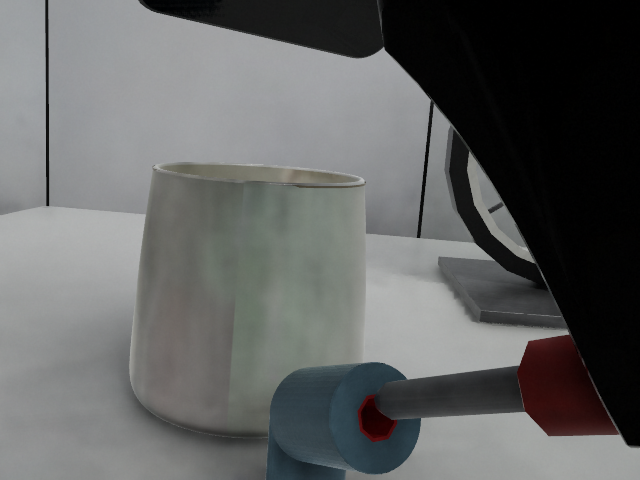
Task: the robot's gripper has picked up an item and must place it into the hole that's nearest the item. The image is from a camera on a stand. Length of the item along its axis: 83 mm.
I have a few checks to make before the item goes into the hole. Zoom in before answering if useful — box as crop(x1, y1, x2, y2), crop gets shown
crop(320, 310, 490, 480)
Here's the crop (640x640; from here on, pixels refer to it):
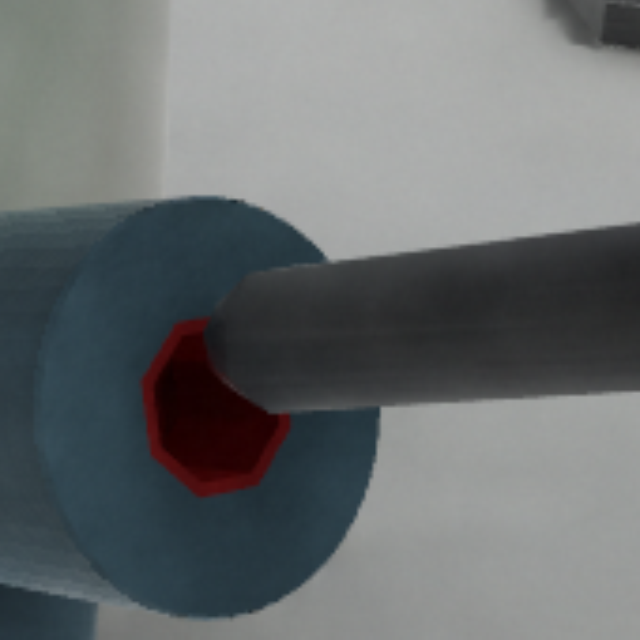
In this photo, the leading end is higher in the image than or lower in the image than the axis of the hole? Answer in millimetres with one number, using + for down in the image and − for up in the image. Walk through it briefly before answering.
Leading end at (234, 343), hole at (217, 404)
Gap along the axis ≈ 4.1 mm
Pushed straight in, it lands at (197, 342)
Its miss has a component of 60.5 px up in the image
Scale that way ≈ 16.8 px/mm
Offset = 60.5 / 16.8 = 3.6 mm
Answer: -3.6
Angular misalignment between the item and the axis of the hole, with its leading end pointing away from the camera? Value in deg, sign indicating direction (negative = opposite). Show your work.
If it were straight, the item would be seen about 34° from end-on
It's seen about 41° from end-on
Its rear end leans 41 - 34 = 7° away from the camera, so its leading end points towards the camera
Answer: -7
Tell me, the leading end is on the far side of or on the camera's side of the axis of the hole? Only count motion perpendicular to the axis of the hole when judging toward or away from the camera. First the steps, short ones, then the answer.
Leading end at (234, 343), hole at (217, 404)
Gap along the axis ≈ 4.1 mm
Pushed straight in, it lands at (197, 342)
Its miss has a component of 20.3 px towards the camera
Scale that way ≈ 13.67 px/mm
Offset = 20.3 / 13.67 = 1.5 mm
Answer: camera's side
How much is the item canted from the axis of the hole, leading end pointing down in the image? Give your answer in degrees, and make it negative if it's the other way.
4
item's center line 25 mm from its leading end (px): (548, 313)
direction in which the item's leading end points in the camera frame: [-0.58, 0.25, 0.77]
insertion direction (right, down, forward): [-0.48, 0.21, 0.86]
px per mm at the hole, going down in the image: 16.9
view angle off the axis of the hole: 33°
